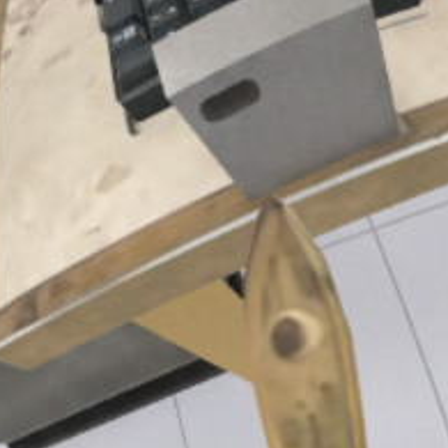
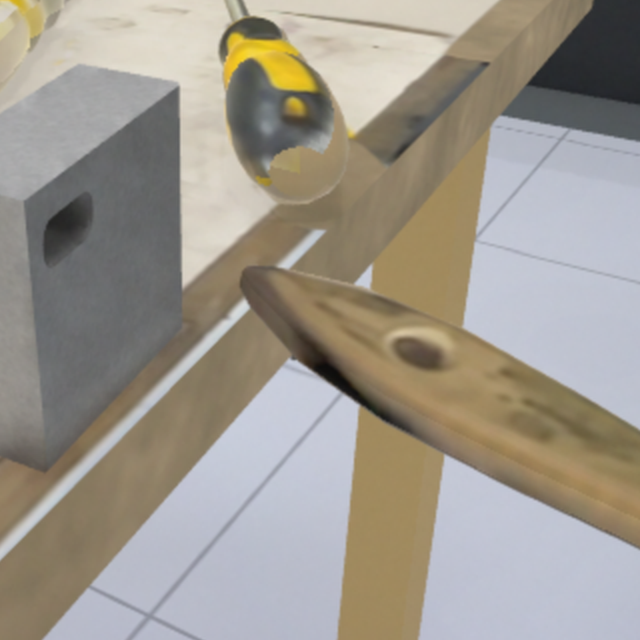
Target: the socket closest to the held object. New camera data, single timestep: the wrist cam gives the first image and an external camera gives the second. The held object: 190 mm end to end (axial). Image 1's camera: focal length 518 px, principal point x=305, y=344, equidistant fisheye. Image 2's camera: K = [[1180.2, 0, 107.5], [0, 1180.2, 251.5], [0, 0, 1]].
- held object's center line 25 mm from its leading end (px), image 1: x=291, y=302
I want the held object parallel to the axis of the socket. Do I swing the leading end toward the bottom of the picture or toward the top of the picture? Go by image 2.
down
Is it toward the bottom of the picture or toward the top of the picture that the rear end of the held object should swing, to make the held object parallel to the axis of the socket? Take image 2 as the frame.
up
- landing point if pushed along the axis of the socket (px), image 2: x=69, y=230
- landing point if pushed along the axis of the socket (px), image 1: x=232, y=102
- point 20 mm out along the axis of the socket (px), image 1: x=251, y=153
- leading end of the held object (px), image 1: x=272, y=198
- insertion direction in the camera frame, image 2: [-0.86, -0.23, 0.46]
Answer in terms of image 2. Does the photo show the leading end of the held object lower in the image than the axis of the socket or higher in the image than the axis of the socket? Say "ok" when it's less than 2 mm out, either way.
ok
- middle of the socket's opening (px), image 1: x=230, y=101
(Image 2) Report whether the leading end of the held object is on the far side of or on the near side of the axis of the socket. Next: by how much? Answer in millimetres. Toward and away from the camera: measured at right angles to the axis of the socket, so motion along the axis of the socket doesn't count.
0 mm
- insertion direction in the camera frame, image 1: [-0.34, -0.89, 0.31]
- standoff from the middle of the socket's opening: 35 mm
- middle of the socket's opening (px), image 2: x=68, y=229
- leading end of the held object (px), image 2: x=244, y=276
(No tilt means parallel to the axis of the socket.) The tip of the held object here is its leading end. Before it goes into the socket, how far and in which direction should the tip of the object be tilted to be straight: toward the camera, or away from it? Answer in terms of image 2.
6° toward the camera
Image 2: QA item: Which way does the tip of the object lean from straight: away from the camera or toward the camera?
The tip leans 6° away from the camera.
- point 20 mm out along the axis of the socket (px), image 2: x=166, y=254
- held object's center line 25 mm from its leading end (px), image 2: x=373, y=343
